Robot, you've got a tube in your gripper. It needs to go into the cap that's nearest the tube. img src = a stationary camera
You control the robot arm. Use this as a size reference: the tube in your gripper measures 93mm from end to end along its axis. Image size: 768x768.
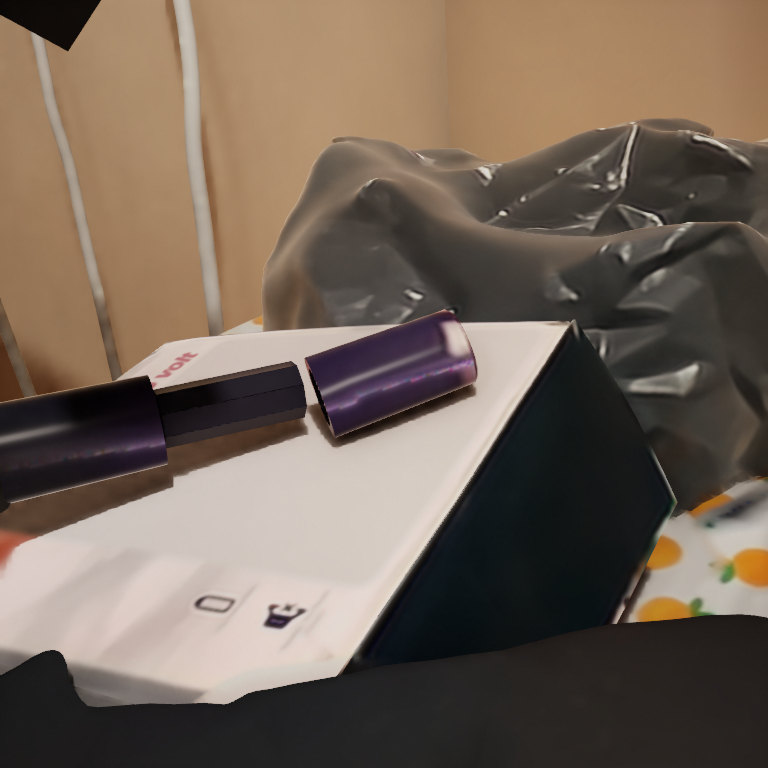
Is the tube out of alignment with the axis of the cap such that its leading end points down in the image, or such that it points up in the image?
down
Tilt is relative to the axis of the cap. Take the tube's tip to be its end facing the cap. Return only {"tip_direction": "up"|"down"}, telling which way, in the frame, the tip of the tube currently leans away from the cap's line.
{"tip_direction": "down"}
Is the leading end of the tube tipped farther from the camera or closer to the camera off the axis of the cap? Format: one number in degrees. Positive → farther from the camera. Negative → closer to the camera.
10
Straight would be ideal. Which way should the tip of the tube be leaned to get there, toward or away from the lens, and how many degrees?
Toward the lens, 10°
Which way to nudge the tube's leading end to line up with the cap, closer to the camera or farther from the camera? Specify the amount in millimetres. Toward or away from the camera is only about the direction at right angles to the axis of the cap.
Unclear from this view: somewhere between 6.0 mm closer and 6.0 mm farther. A closer look or another angle would help.
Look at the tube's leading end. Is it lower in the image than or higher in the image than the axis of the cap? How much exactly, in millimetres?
3.6 mm higher
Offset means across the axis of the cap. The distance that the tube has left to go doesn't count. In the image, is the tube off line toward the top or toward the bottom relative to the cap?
Toward the top
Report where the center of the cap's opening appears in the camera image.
(319, 397)
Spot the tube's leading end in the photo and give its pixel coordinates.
(297, 389)
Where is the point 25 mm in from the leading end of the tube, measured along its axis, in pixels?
(194, 411)
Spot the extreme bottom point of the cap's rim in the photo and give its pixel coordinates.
(330, 426)
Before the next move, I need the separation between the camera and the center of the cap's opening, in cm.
25.5 cm
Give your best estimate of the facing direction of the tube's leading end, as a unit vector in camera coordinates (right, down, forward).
[0.93, -0.20, 0.30]
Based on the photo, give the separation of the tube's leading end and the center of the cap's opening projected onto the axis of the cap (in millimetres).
3.9
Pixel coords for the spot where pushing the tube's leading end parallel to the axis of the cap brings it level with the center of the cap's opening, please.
(313, 383)
